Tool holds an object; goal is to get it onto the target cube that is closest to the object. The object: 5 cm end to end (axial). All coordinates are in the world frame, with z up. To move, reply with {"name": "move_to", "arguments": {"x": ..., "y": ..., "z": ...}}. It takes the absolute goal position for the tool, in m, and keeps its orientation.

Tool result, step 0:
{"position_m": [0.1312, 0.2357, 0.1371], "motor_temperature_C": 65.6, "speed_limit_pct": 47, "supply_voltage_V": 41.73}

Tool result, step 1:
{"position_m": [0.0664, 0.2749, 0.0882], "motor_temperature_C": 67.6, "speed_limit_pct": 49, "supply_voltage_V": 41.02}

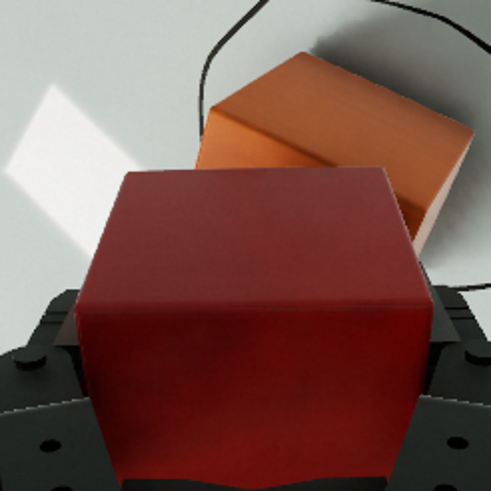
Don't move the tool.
{"name": "move_to", "arguments": {"x": 0.0664, "y": 0.2749, "z": 0.0882}}
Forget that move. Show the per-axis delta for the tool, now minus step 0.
[-0.0648, 0.0392, -0.0489]
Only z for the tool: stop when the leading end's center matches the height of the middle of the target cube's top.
{"name": "move_to", "arguments": {"x": 0.0664, "y": 0.2749, "z": 0.0754}}
